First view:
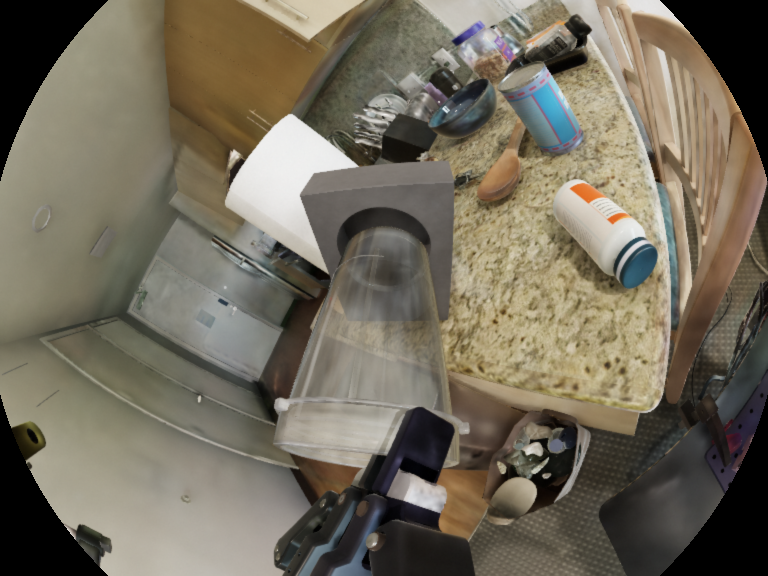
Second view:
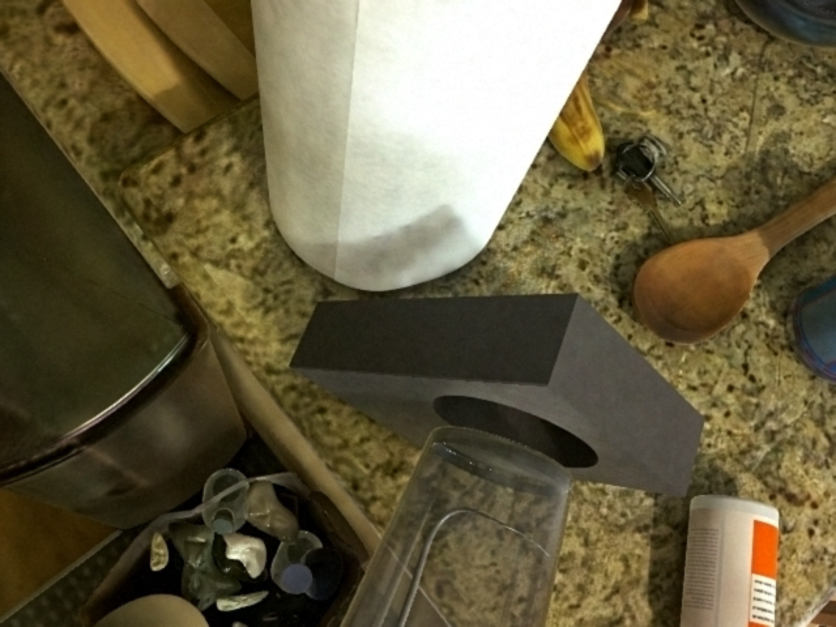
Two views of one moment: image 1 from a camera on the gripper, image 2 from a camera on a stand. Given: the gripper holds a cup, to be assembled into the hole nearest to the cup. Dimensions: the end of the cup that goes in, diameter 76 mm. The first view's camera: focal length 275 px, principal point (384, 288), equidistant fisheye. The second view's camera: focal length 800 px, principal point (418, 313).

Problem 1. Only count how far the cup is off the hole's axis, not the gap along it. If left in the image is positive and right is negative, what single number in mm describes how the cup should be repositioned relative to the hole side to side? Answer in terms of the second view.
-1.6 mm
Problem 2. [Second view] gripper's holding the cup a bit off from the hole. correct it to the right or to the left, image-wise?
to the right
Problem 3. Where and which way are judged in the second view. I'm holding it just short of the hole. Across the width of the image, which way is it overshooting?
To the left.
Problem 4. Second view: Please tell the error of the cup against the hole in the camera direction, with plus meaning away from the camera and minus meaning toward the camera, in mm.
+4.8 mm
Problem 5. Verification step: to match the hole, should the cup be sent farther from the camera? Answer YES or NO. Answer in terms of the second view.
NO
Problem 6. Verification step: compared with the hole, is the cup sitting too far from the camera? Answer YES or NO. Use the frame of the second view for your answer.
YES
